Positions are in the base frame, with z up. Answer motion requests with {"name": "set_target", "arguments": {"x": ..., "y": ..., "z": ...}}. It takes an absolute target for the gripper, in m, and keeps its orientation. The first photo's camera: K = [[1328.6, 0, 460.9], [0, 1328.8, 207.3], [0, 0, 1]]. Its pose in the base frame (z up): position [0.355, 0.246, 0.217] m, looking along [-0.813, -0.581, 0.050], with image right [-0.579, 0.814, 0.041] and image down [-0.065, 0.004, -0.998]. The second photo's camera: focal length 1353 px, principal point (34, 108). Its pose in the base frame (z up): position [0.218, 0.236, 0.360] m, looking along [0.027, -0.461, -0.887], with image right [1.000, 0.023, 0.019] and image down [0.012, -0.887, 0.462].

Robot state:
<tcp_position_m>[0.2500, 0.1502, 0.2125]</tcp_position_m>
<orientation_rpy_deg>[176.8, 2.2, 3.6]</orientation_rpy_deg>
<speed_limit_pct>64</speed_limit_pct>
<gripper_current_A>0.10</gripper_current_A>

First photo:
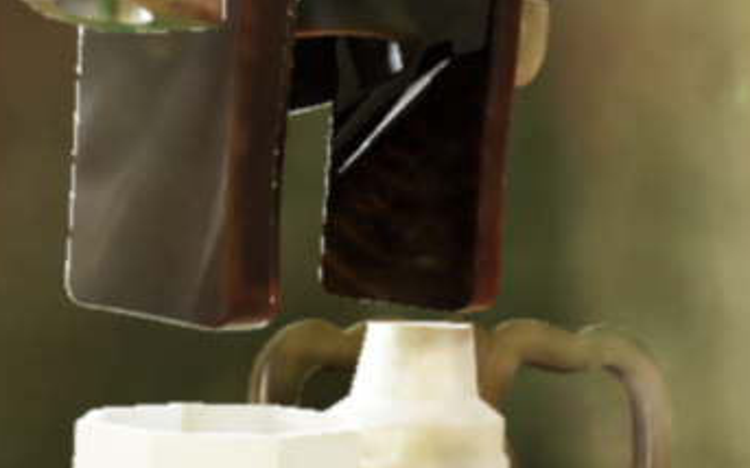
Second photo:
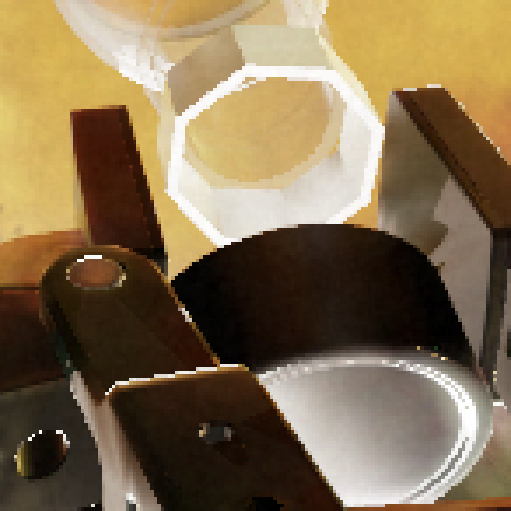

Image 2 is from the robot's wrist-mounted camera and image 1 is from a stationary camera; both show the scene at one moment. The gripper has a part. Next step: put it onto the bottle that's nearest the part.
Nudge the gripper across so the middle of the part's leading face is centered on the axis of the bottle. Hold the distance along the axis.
{"name": "set_target", "arguments": {"x": 0.2545, "y": 0.1513, "z": 0.2125}}
